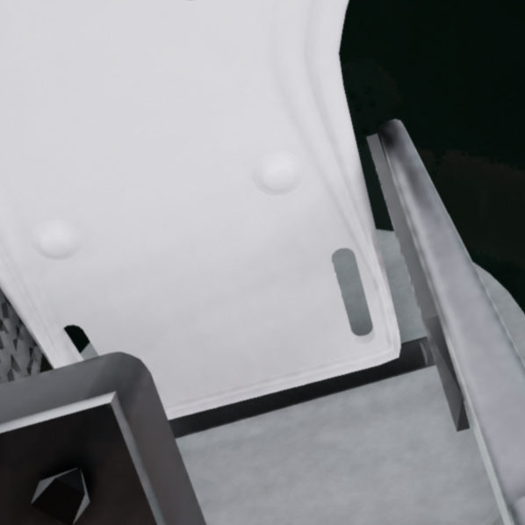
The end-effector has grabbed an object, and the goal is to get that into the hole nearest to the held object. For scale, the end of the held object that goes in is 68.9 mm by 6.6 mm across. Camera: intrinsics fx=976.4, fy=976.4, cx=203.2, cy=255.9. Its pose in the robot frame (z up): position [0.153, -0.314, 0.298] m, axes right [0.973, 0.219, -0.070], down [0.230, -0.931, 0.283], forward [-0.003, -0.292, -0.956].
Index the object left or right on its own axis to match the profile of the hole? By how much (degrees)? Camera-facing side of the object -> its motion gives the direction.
Right, 1.5 degrees
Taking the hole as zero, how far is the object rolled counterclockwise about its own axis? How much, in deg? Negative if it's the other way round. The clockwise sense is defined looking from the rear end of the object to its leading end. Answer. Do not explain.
-1.5
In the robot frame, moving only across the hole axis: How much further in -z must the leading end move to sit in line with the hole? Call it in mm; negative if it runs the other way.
+6.2
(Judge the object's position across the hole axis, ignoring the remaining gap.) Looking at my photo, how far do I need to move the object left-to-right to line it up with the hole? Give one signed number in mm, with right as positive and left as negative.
+3.7 mm
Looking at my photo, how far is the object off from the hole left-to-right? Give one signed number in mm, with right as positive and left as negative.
-3.7 mm
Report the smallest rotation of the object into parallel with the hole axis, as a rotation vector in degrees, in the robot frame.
[0, 0, 0]
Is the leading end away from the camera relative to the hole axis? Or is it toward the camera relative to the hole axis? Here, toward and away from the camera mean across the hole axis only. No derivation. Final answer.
Toward
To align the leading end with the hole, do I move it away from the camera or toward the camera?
Away
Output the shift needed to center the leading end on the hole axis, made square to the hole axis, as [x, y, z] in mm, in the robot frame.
[0.7, 3.4, -6.2]
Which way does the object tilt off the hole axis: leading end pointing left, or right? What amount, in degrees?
Left, 0.4 degrees
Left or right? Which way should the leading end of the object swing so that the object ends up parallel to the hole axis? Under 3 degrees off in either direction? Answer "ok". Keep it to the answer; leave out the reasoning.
ok
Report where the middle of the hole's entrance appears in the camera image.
[269, 396]
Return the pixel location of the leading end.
[247, 390]
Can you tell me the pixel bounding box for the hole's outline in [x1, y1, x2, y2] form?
[120, 339, 429, 452]
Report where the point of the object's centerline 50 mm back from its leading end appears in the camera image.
[164, 205]
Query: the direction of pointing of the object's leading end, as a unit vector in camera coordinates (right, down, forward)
[0.32, 0.74, 0.59]
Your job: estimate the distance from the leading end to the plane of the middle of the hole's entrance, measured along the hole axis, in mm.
10.5 mm
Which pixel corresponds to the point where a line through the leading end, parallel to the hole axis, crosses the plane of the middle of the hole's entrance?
[262, 422]
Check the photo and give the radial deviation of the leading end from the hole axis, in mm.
7.2 mm
